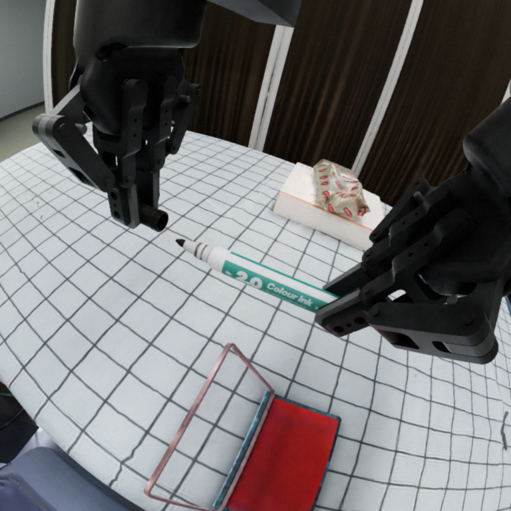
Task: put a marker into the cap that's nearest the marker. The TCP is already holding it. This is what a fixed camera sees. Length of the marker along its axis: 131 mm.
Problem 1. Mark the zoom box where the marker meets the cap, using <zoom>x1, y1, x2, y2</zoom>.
<zoom>120, 190, 220, 290</zoom>
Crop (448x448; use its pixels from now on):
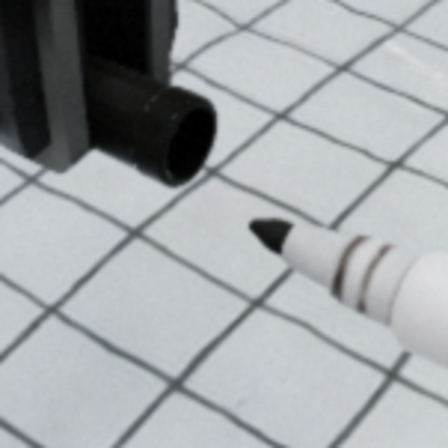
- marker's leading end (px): [250, 223]
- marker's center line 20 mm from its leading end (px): [358, 271]
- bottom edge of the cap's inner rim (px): [175, 179]
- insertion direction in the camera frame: [-0.91, -0.38, 0.14]
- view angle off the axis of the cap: 60°
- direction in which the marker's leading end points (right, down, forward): [-0.92, -0.38, 0.12]

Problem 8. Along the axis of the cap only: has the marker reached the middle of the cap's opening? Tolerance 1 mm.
no
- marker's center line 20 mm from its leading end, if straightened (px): [356, 271]
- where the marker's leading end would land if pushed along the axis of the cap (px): [168, 186]

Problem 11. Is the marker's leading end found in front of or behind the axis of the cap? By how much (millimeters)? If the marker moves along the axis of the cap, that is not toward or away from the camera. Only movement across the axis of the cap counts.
1.1 mm in front

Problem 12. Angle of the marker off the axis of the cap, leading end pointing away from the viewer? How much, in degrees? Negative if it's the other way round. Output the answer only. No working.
-2
